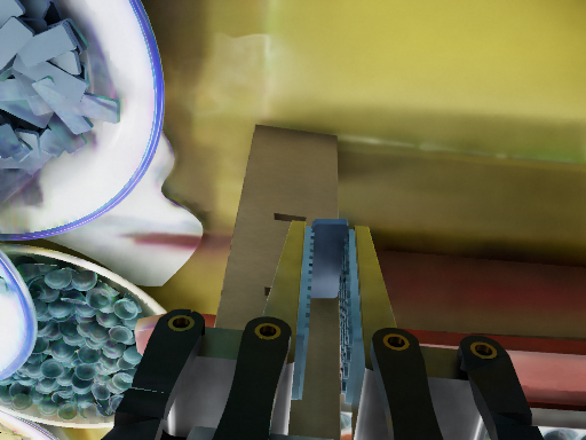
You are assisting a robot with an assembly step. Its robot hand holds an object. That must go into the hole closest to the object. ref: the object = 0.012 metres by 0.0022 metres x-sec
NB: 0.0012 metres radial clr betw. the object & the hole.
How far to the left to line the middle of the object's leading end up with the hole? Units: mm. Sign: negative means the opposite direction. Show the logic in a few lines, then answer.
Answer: Leading end at (321, 296), hole at (283, 293)
Gap along the axis ≈ 7.7 mm
Pushed straight in, it lands at (318, 311)
Its miss has a component of 37.8 px to the right
Scale that way ≈ 2.68 px/mm
Offset = 37.8 / 2.68 = 14.1 mm
Answer: 14.1

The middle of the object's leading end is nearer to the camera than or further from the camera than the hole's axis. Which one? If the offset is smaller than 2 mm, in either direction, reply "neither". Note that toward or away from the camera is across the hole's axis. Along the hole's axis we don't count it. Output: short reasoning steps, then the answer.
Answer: Leading end at (321, 296), hole at (283, 293)
Gap along the axis ≈ 7.7 mm
Pushed straight in, it lands at (318, 311)
Its miss has a component of 10.3 px nearer to the camera
Scale that way ≈ 1.93 px/mm
Offset = 10.3 / 1.93 = 5.3 mm
Answer: Nearer

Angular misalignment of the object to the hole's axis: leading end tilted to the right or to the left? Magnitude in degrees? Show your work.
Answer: Leading end at (321, 296)
30 mm back along its center line: (329, 231)
If it were straight, that would be at (335, 233)
The difference has a component of 6.3 px to the left
At about 3.02 px/mm, that's 6.3 / 3.02 = 2.1 mm
Its back end leans asin(2.1 / 30) = 4° that way, so its leading end points to the right
Answer: Right, 4°

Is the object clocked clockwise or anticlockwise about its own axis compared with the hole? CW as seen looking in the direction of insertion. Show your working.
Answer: Across its leading end, its midline runs from (305, 296) to (337, 296)
Matched to the hole, that would run from (305, 295) to (337, 298)
So it's rolled about 7° anticlockwise
Answer: Anticlockwise

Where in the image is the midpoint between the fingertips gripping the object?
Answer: (326, 258)
